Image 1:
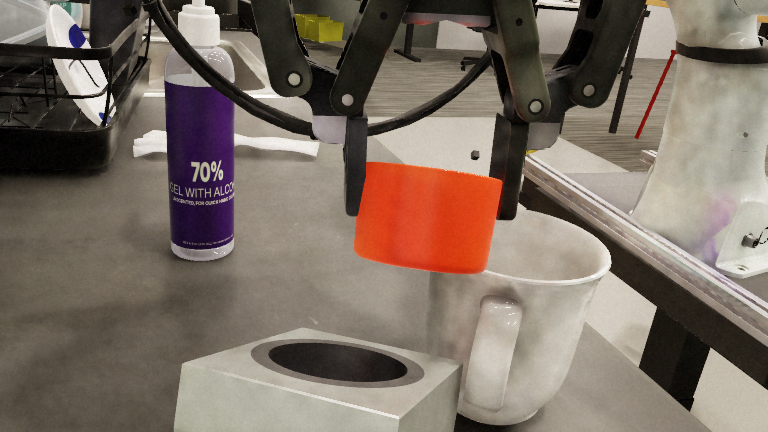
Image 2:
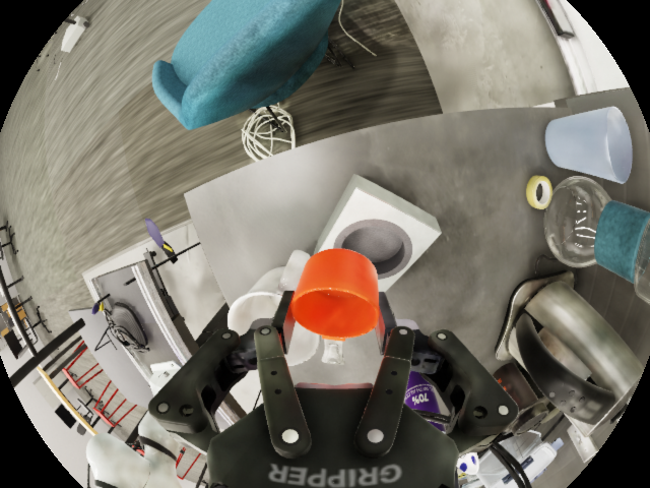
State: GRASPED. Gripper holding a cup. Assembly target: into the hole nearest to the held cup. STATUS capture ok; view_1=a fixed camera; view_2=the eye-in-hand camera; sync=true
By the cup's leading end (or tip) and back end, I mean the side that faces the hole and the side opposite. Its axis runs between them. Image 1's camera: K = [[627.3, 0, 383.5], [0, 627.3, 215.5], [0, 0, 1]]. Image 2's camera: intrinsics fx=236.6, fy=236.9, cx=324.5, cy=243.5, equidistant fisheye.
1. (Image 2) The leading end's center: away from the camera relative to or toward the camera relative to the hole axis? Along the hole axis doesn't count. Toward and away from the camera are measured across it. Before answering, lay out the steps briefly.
Image 2: leading end at x=340, y=274, hole at x=372, y=252
Image 1: leading end at x=418, y=264, hole at x=338, y=360
Let g be the gap along the axis, d the offset away from image 2's camera, and s the offset to the right in image 2
s ≈ -24.0 mm
In image 2 it looks 14.8 mm out along the axis: 0.66 g + 0.75 d + 0.07 s = 14.8
In image 1 it looks 39.0 mm out along the axis: 0.97 g + 0.24 d - 0.02 s = 39.0
Solving: g = 43.8 mm, d = -16.6 mm
=> toward
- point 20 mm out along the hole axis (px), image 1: x=345, y=311
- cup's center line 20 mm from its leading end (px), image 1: x=426, y=212
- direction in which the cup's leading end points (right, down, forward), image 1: [-0.14, 0.99, 0.02]
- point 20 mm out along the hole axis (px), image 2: x=373, y=269
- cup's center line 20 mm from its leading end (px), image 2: x=337, y=297
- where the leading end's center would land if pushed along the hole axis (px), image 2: x=345, y=235
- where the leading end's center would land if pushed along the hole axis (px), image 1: x=403, y=378
